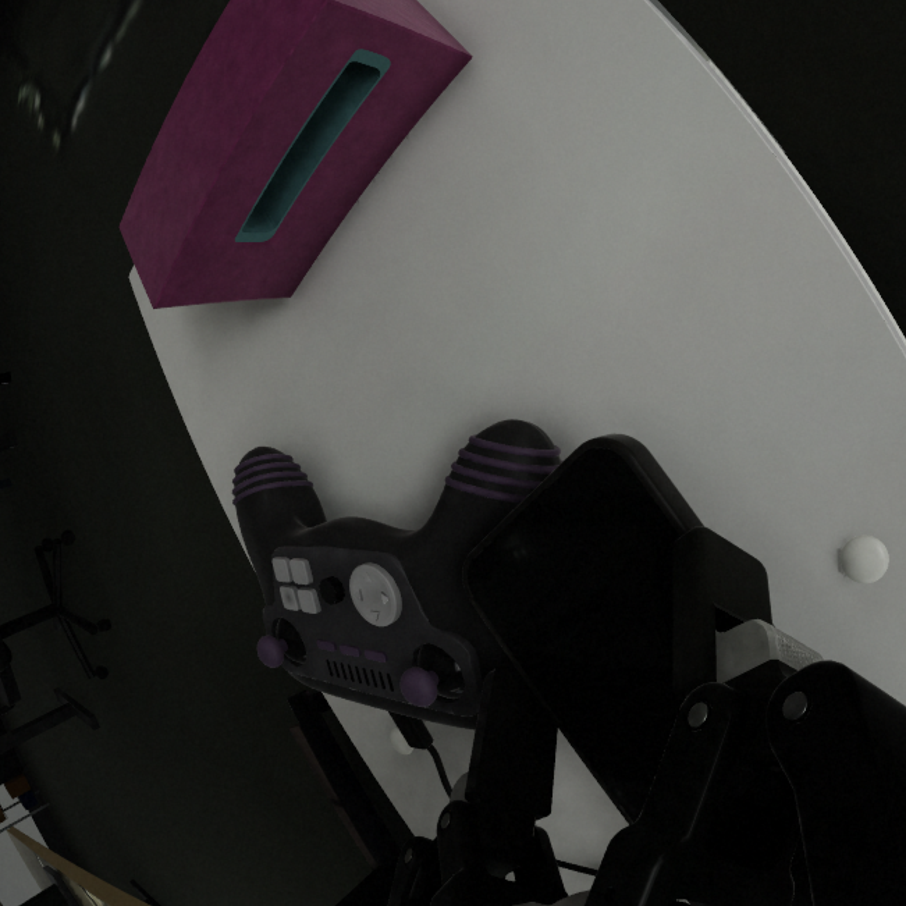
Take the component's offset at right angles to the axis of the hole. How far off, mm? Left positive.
3 mm
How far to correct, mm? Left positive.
-3 mm
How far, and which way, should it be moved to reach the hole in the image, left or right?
3 mm right
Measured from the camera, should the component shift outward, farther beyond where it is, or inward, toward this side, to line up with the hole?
Outward
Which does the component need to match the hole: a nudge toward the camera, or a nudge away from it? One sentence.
It needs a nudge away from the camera.
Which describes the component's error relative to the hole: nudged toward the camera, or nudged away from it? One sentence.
It's nudged toward the camera.
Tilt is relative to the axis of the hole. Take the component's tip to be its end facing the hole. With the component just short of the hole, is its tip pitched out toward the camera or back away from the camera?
Back away from the camera
